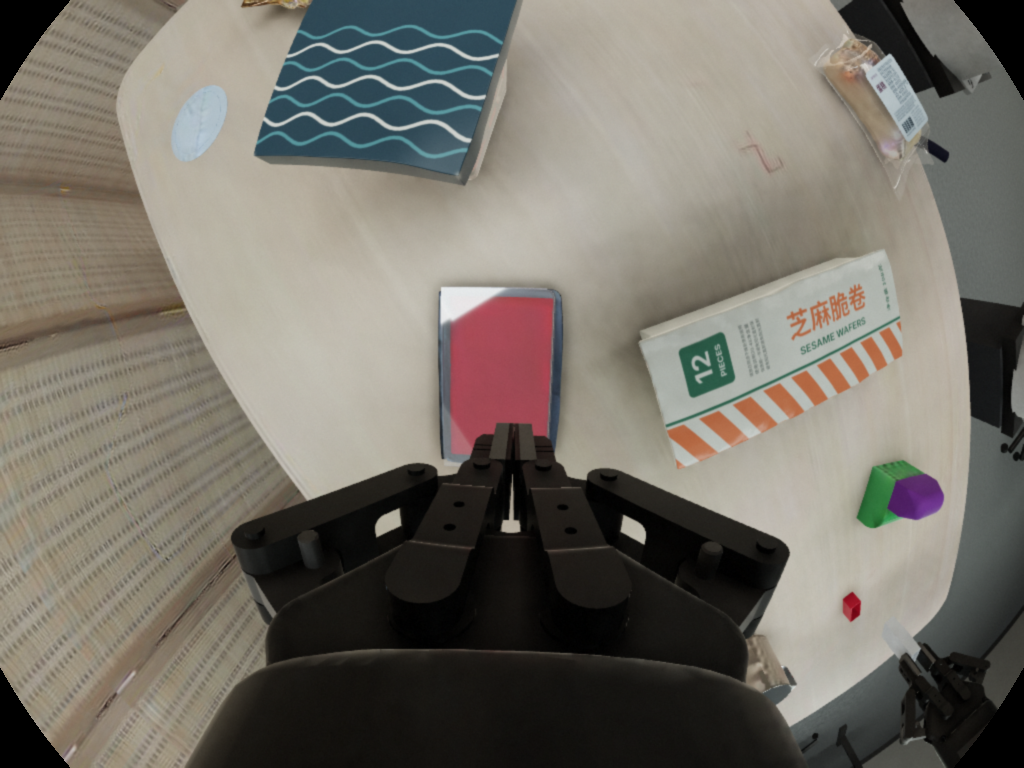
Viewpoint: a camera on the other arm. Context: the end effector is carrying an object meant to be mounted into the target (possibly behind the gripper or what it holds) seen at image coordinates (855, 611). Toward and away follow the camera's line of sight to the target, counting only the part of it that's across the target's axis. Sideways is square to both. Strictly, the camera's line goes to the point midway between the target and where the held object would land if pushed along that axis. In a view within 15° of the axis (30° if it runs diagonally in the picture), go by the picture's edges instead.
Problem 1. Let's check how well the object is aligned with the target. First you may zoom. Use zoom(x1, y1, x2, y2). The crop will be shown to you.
zoom(820, 560, 920, 660)
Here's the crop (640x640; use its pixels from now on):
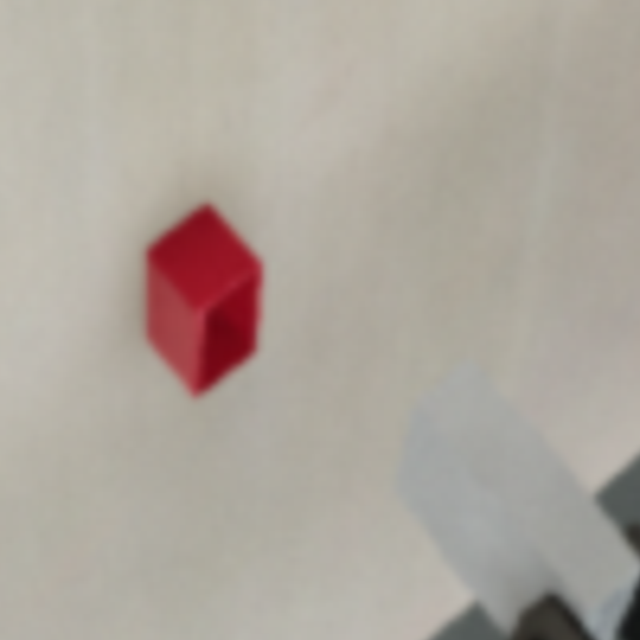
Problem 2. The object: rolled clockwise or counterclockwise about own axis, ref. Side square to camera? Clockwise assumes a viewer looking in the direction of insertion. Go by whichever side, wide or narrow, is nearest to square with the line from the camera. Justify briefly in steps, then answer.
Across its leading end, its midline runs from (402, 447) to (459, 403)
Square to the camera, that would run from (403, 453) to (458, 396)
So it's rolled about 25° clockwise
Answer: clockwise
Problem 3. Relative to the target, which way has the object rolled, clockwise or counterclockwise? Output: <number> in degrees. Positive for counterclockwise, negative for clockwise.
-3
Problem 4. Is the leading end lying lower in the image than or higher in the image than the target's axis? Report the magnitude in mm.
higher, 18.2 mm
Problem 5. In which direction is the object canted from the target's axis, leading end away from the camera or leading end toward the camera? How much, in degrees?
0 deg
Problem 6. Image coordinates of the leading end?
(431, 425)
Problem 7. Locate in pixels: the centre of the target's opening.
(229, 332)
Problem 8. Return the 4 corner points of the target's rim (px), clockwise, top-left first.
(201, 311), (260, 265), (254, 352), (197, 396)
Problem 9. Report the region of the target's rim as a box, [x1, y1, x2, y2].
[197, 265, 260, 396]
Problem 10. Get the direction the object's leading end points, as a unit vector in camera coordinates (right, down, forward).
[0.03, -0.25, 0.97]
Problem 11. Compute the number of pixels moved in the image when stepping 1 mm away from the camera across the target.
1.7
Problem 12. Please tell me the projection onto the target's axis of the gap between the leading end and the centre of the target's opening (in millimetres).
53.0 mm
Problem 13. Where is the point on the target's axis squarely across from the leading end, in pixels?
(364, 496)
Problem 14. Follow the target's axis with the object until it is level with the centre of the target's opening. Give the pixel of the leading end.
(290, 265)
